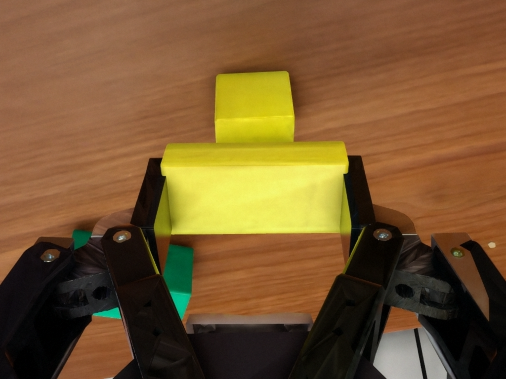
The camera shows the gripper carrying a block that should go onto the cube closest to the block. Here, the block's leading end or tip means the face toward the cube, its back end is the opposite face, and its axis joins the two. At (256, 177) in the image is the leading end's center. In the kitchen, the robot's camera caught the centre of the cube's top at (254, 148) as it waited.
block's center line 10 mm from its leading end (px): (255, 192)
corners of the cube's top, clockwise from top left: (211, 119), (294, 115), (293, 175), (218, 179)
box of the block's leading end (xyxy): [166, 139, 344, 211]
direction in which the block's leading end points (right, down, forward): [0.02, -0.54, 0.84]
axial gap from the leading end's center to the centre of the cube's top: 15.5 mm
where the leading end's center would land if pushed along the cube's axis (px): (254, 148)
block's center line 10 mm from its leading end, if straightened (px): (257, 197)
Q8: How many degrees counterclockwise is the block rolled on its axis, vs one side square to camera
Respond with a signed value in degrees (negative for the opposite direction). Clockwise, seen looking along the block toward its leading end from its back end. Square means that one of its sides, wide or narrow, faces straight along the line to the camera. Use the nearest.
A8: +3
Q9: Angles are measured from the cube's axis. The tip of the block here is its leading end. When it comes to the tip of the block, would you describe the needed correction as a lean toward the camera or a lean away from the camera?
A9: Toward
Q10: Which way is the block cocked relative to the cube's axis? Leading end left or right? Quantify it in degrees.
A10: 3° right
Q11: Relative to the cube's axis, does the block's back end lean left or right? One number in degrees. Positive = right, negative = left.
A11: -3
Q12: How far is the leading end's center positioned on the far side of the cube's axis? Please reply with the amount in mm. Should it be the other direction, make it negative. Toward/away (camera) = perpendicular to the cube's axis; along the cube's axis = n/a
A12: +0.1
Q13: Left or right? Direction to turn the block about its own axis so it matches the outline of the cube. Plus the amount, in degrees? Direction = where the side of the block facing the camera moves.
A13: 1° left
